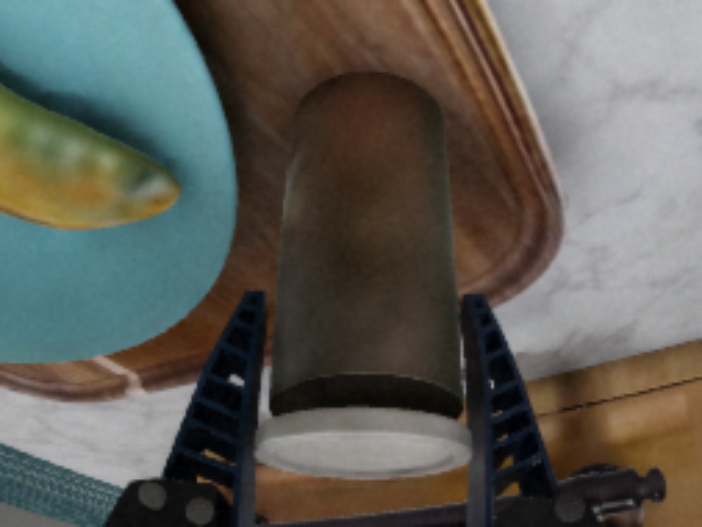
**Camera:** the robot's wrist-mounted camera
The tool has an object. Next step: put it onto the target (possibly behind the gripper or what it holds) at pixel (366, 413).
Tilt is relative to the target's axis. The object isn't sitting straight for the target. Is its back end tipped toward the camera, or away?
Away

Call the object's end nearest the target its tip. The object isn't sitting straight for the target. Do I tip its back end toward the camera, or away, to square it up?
Toward
